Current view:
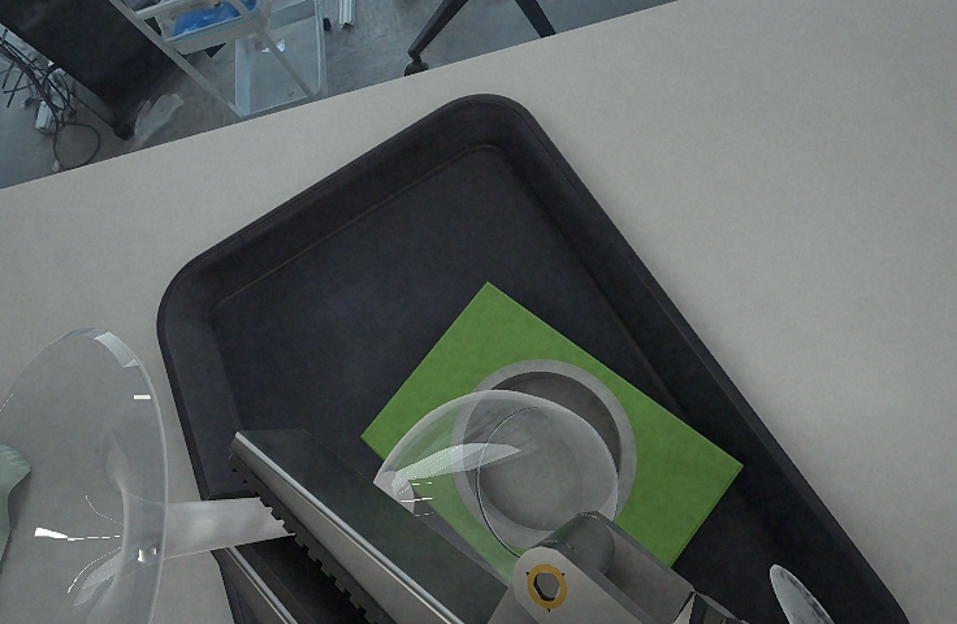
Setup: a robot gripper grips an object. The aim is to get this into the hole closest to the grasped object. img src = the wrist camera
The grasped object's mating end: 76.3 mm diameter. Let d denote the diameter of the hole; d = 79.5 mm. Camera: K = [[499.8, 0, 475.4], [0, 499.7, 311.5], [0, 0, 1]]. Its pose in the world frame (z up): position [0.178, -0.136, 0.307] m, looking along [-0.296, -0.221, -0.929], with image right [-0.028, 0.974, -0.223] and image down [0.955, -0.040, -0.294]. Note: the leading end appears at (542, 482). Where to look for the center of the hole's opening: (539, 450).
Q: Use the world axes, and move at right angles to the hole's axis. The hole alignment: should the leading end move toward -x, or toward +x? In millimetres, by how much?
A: 15 mm -x
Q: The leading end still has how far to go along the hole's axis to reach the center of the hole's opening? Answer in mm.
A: Unclear from nearly end-on: about 0 to 16 mm. A side view would help.
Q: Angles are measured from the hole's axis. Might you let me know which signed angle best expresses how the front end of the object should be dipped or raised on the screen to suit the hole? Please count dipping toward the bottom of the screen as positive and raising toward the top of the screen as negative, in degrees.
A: +2°
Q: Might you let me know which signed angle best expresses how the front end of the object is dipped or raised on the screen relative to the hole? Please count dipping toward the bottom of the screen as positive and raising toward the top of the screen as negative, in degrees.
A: -2°
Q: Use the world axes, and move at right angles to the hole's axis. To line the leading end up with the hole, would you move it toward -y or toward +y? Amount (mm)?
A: 3 mm -y
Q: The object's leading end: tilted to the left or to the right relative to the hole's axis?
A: right
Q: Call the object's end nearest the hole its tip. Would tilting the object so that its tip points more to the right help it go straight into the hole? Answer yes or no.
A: no
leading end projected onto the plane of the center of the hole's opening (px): (545, 482)
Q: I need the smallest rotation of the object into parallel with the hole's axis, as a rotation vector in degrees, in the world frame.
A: [-18, -2, 0]
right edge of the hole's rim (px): (622, 449)
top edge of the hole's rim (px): (536, 371)
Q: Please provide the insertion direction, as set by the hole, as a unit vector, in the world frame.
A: [0.00, 0.00, -1.00]
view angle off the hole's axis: 6 degrees
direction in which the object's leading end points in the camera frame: [0.51, 0.23, 0.83]
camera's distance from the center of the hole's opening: 26.2 cm
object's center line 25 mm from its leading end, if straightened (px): (537, 484)
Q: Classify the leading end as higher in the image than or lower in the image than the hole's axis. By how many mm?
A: 15 mm lower
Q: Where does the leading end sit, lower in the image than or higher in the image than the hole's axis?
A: lower
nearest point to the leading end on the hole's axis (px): (537, 449)
